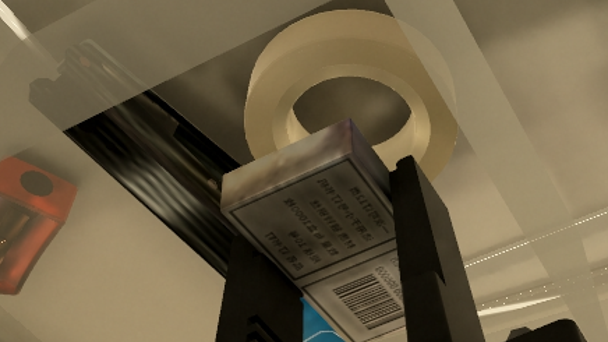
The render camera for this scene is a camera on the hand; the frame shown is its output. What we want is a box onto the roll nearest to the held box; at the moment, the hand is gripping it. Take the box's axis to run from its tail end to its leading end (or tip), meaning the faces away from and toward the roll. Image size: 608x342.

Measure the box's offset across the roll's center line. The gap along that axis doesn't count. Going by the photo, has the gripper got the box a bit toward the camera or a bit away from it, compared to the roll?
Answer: A bit away from the camera, 10.2 mm.
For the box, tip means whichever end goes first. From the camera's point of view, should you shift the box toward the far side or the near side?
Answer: The near side
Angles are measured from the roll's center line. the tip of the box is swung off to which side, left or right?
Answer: left
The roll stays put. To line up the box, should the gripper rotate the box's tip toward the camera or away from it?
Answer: Rotate the tip 3° away from the camera.
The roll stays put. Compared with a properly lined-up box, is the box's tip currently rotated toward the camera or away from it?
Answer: The tip is rotated 3° toward the camera.
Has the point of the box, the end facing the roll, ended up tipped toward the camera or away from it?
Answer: Toward the camera
